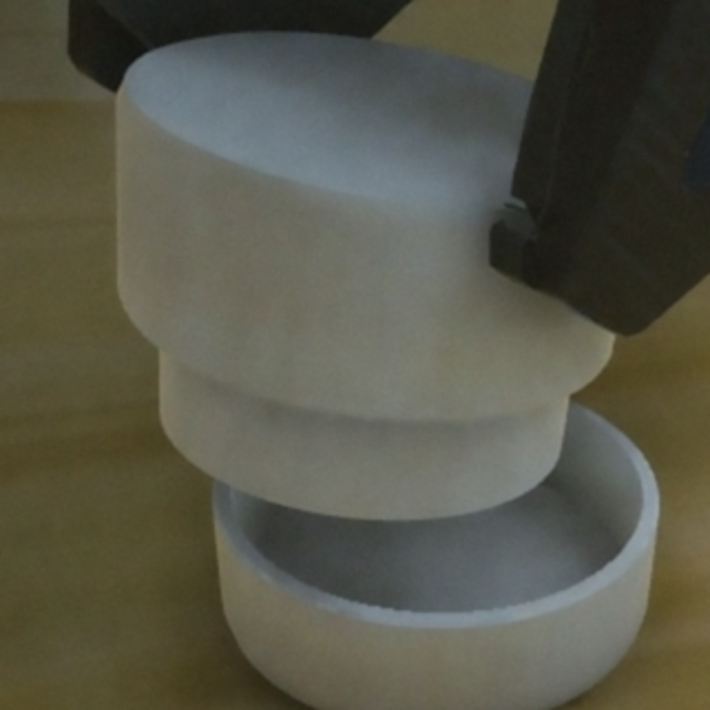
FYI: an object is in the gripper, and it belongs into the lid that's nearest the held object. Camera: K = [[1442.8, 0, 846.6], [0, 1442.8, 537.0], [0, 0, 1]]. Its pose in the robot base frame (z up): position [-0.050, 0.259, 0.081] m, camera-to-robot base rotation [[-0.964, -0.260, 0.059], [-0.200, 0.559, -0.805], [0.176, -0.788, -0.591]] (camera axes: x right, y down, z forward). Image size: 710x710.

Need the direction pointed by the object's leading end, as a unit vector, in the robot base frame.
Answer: [0.04, 0.12, -0.99]

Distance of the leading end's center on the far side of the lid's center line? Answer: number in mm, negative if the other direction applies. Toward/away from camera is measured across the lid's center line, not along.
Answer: 1.6

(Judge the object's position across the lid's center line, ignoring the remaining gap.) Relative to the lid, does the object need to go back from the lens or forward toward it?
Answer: Forward toward the lens, 1.6 mm.
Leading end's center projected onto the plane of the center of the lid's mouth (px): (370, 471)
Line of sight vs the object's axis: 61°
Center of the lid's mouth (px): (445, 483)

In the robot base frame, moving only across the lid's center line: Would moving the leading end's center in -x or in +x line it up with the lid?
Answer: -x
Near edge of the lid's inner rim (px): (449, 613)
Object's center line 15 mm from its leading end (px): (385, 232)
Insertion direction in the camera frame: [-0.18, 0.79, 0.59]
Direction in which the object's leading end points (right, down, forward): [-0.24, 0.83, 0.50]
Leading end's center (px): (369, 417)

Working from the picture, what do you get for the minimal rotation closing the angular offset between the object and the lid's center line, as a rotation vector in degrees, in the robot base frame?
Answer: [-7, 3, 0]

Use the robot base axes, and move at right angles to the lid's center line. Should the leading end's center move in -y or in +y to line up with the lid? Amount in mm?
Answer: 1.0 mm -y

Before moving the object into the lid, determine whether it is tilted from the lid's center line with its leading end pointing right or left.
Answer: Left

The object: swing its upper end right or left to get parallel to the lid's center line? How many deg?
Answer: 5° left

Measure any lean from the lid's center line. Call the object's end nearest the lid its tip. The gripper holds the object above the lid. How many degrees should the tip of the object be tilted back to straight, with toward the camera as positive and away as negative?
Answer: -5°

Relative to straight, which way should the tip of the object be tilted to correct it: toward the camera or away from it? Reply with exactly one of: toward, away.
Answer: away
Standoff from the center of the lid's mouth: 5.0 mm
